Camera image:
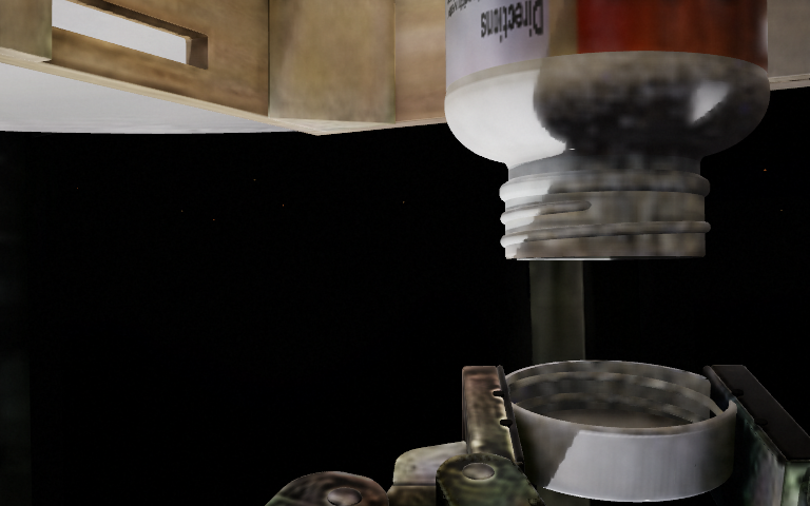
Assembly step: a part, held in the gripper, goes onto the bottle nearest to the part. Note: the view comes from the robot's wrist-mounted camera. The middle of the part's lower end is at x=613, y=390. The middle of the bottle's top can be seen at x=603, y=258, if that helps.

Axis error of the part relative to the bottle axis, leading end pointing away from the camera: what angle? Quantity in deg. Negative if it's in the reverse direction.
-10
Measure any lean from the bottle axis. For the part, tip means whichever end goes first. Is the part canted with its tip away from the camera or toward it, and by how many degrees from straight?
Tip toward the camera, 10°
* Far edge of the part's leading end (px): x=613, y=360
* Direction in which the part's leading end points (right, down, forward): [-0.01, -0.99, -0.15]
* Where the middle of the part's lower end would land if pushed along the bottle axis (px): x=611, y=257
